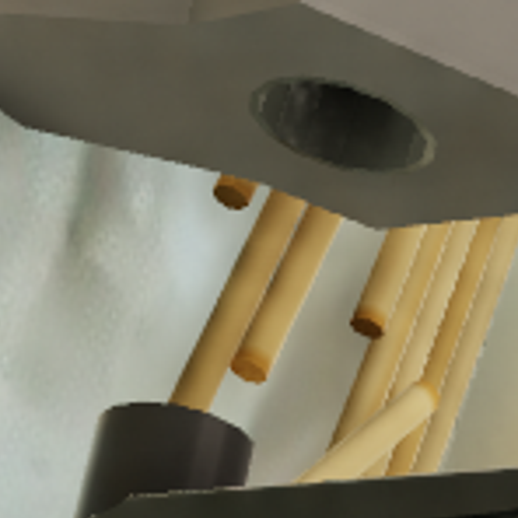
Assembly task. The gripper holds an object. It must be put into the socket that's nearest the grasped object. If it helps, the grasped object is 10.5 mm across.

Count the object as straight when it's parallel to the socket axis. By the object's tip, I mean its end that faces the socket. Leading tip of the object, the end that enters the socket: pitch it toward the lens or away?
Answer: Toward the lens

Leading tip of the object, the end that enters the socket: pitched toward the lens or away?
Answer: Away

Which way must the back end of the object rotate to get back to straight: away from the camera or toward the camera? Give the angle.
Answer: Away from the camera, 5°

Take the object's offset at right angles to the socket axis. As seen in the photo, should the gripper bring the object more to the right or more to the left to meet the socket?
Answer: It should bring it more to the right.

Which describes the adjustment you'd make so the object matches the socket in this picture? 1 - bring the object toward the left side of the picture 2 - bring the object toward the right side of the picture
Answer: 2

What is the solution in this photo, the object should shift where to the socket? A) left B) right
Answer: B

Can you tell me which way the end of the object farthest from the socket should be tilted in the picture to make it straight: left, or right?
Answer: Left

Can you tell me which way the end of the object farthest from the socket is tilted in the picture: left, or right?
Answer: Right

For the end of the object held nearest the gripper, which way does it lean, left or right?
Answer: right
